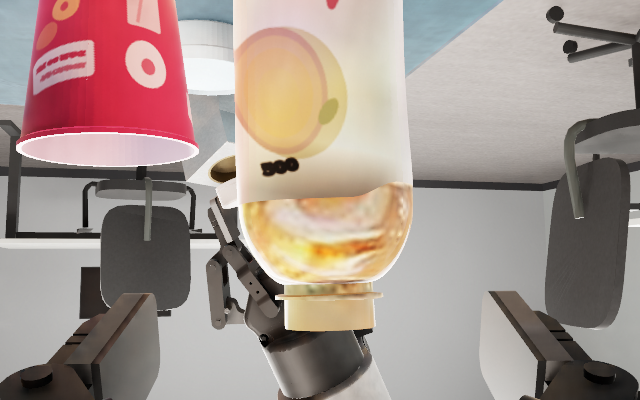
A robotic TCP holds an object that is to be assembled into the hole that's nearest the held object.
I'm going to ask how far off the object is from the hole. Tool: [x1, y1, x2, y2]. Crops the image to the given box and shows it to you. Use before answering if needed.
[150, 130, 260, 240]
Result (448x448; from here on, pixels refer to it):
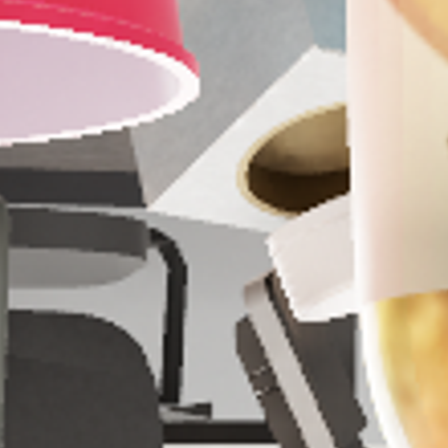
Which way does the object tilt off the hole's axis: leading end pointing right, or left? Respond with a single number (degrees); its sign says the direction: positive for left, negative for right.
6
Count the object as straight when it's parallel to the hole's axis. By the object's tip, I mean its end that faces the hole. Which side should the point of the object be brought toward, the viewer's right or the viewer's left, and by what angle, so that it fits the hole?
The viewer's right, 6°
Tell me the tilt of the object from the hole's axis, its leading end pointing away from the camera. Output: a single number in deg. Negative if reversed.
-20
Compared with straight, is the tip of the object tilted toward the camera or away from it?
The tip is tilted 20° toward the camera.
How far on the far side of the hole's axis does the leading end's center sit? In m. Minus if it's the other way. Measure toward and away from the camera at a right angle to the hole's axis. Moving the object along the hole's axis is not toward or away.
0.002
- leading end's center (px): [358, 208]
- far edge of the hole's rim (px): [357, 208]
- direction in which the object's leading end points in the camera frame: [-0.36, -0.93, 0.10]
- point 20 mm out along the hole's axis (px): [366, 244]
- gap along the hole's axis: 0.010 m
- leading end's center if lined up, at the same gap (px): [355, 203]
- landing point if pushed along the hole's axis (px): [347, 165]
